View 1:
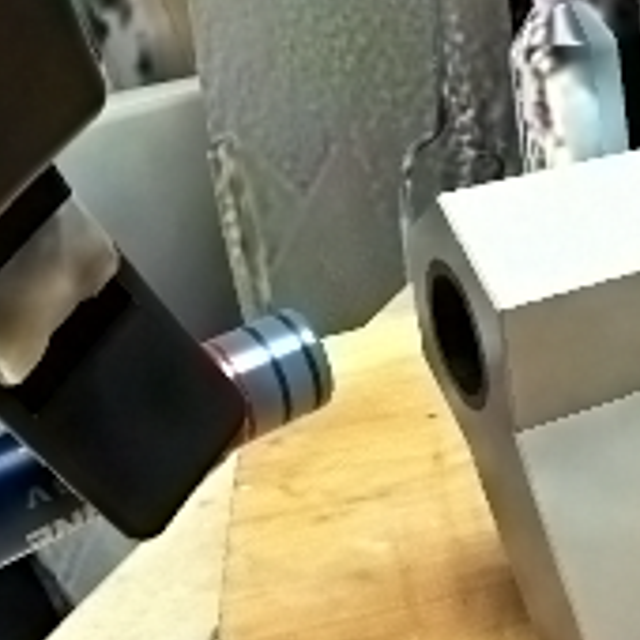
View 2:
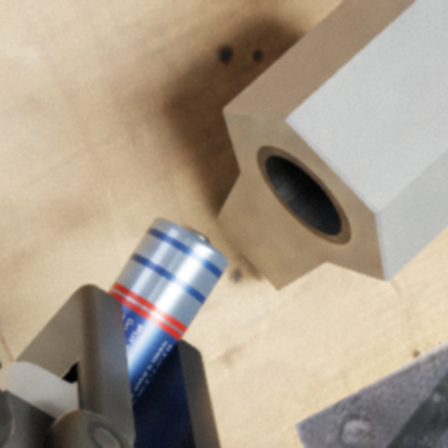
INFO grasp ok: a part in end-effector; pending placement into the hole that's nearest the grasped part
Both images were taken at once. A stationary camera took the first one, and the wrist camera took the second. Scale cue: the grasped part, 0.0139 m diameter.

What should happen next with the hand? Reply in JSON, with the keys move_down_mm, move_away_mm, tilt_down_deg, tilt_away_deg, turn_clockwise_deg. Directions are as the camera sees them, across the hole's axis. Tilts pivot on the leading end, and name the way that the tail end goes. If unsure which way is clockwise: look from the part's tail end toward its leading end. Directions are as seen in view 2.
{"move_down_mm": 7.0, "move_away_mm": 3.1, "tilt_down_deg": -15, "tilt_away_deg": -8, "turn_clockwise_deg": 0}
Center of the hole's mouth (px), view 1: [455, 335]
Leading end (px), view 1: [313, 353]
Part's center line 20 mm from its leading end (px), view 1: [184, 412]
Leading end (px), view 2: [197, 232]
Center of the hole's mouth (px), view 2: [302, 195]
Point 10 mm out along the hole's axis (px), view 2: [257, 236]
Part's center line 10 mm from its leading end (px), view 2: [162, 286]
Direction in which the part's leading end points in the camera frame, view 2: [0.53, -0.84, -0.05]
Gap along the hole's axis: 17.7 mm
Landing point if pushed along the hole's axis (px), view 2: [278, 159]
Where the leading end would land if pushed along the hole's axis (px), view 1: [435, 318]
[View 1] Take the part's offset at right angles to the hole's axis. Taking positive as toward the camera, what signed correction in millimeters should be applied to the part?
+7.1 mm
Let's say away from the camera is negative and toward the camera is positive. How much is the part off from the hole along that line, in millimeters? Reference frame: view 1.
-7.1 mm
